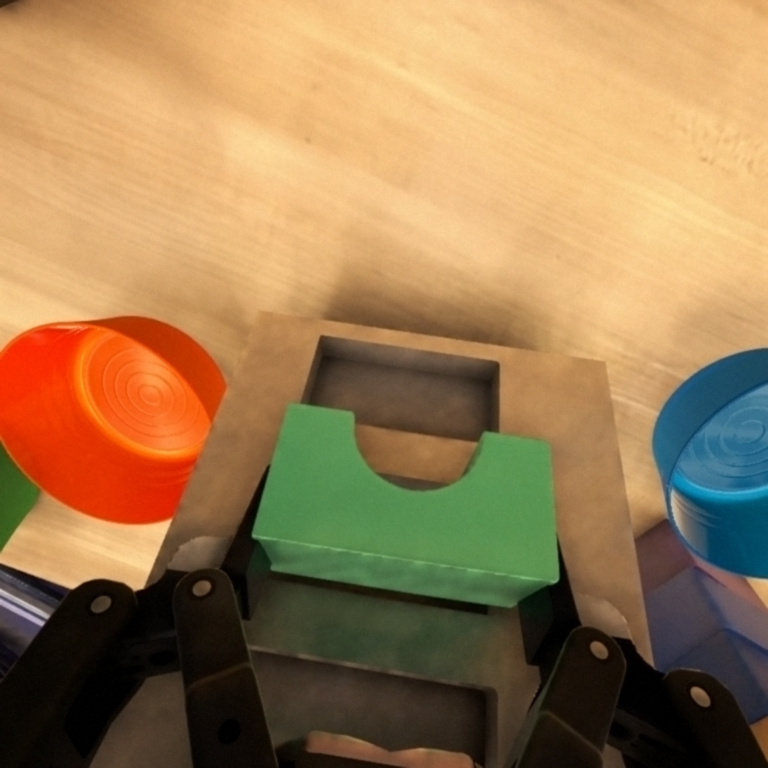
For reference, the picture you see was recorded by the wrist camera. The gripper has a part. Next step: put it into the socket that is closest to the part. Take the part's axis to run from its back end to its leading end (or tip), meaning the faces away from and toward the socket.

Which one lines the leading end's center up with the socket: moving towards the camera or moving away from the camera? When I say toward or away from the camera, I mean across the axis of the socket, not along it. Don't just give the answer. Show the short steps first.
Leading end at [398, 527], socket at [382, 530]
Gap along the axis ≈ 1.8 mm
Pushed straight in, it lands at [398, 529]
Its miss has a component of 4.9 px away from the camera
Scale that way ≈ 3.02 px/mm
Offset = 4.9 / 3.02 = 1.6 mm
=> Towards
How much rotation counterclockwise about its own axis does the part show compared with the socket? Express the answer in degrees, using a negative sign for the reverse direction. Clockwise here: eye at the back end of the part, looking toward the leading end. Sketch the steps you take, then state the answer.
Across its leading end, its midline runs from [285, 510] to [513, 545]
Matched to the socket, that would run from [286, 509] to [513, 546]
So it's rolled about 1° counterclockwise
=> 1
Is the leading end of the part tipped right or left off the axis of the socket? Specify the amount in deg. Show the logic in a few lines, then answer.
Leading end at [398, 527]
30 mm back along its center line: [407, 494]
If it were straight, that would be at [407, 491]
The difference has a component of 0.7 px right
At about 3.67 px/mm, that's 0.7 / 3.67 = 0.2 mm
Its back end leans asin(0.2 / 30) = 0° that way
=> 0°
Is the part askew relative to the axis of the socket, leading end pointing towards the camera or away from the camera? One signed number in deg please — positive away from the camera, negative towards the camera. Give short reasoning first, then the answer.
Leading end at [398, 527]
30 mm back along its center line: [407, 494]
If it were straight, that would be at [407, 491]
The difference has a component of 2.8 px towards the camera
At about 3.44 px/mm, that's 2.8 / 3.44 = 0.8 mm
Its back end leans asin(0.8 / 30) = 2° that way, so its leading end points away from the camera
=> 2
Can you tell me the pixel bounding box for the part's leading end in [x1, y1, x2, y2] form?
[270, 457, 514, 609]
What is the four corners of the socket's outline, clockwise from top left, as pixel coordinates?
[283, 457], [499, 491], [498, 618], [248, 575]
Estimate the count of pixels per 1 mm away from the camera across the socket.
3.0
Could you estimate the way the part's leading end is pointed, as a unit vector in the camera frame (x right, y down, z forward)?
[-0.06, 0.55, 0.83]
